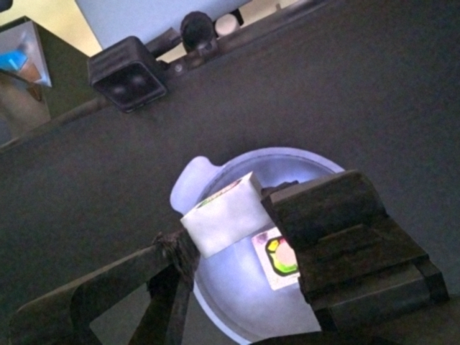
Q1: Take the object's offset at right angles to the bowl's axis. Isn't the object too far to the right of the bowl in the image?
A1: No
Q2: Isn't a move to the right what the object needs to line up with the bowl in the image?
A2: Yes
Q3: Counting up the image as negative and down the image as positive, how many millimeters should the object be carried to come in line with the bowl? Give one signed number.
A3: +27 mm
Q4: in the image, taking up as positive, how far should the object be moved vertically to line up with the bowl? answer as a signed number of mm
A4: -27 mm
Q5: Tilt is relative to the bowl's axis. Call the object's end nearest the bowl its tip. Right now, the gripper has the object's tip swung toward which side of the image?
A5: Left
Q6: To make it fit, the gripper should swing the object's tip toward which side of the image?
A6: Right
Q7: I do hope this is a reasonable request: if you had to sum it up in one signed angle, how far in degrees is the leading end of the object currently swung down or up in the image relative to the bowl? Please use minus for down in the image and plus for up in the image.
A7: +11°
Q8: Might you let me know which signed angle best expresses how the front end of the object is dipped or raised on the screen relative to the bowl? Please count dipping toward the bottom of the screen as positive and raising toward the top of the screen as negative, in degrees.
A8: -11°
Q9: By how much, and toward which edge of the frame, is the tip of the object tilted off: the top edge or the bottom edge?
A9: 11° toward the top edge
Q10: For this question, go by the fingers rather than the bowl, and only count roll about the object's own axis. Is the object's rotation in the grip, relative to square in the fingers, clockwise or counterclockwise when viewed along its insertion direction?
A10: Counterclockwise
